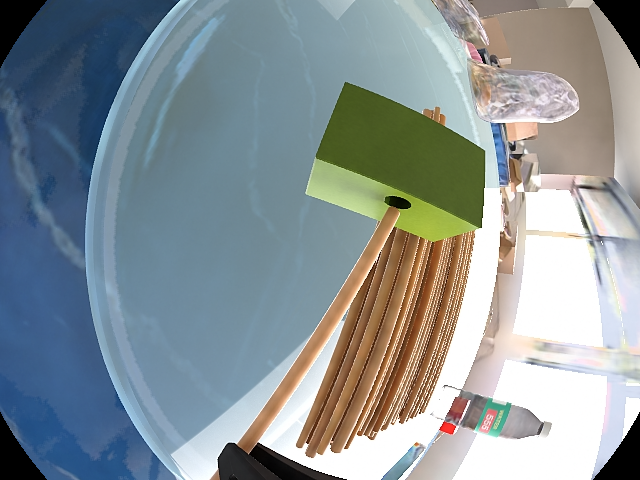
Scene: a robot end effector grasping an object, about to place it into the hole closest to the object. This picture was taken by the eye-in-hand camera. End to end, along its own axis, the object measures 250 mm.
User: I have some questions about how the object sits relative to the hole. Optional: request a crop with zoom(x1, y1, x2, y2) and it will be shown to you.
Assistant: zoom(340, 170, 450, 280)
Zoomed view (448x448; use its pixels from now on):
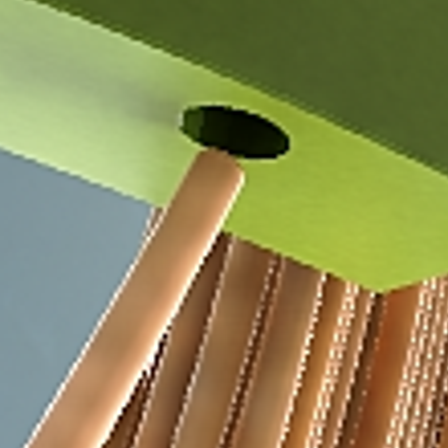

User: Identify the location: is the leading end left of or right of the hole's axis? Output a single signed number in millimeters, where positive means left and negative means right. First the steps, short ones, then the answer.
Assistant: Leading end at [224, 159], hole at [233, 133]
Gap along the axis ≈ 2.7 mm
Pushed straight in, it lands at [229, 133]
Its miss has a component of 3.8 px left
Scale that way ≈ 10.4 px/mm
Offset = 3.8 / 10.4 = 0.4 mm
So: 0.4

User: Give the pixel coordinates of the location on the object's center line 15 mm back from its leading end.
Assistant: [150, 294]

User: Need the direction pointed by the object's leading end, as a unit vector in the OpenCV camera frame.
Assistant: [0.52, -0.85, 0.13]

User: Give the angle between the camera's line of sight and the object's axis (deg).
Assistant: 68

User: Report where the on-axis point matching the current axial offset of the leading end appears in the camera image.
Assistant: [228, 159]
